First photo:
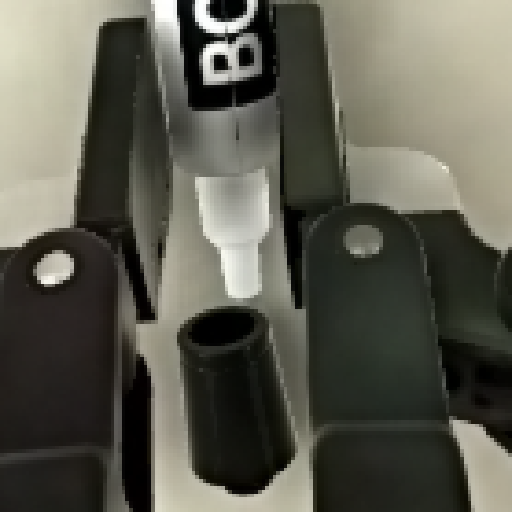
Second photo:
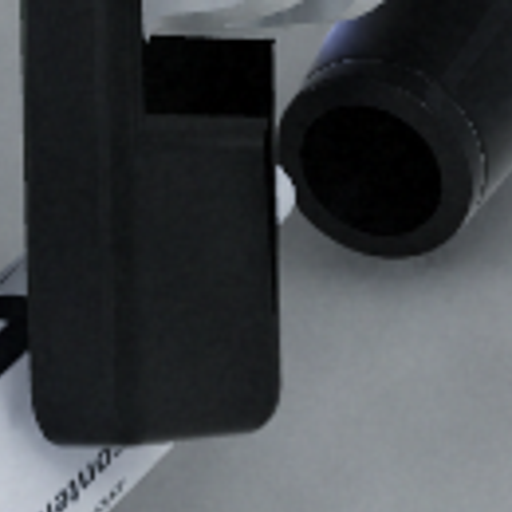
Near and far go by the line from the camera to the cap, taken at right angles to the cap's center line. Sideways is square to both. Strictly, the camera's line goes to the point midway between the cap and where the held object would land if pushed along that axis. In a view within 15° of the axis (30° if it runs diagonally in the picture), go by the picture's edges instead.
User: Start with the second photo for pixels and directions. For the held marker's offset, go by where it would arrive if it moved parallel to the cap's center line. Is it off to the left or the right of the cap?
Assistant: left
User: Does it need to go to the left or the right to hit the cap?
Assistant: right
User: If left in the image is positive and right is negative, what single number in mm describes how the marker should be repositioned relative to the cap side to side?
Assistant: -5 mm
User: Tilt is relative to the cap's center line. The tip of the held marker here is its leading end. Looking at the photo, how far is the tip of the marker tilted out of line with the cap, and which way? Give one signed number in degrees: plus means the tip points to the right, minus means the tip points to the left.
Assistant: 5.7°
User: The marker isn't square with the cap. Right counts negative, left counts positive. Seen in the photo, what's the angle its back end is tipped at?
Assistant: 5.7°
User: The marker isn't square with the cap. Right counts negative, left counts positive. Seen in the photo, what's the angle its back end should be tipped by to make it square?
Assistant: -5.7°
